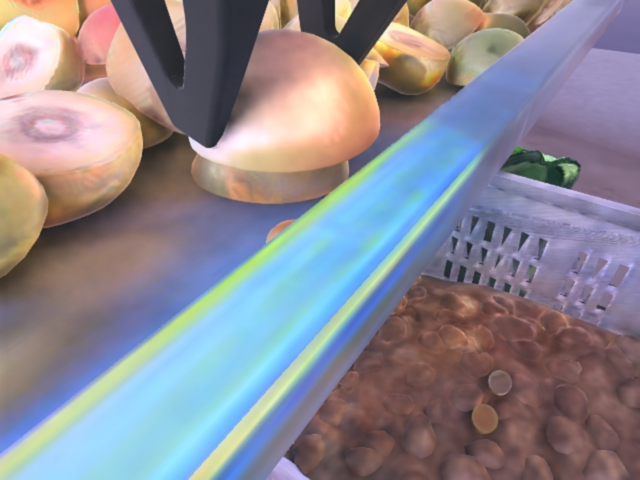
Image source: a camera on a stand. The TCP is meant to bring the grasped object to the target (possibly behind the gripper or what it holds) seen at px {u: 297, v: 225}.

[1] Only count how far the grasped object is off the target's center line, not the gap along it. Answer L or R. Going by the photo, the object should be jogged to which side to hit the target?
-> R

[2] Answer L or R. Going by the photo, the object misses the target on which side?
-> L

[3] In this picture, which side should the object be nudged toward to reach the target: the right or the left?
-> It should be nudged toward the right.
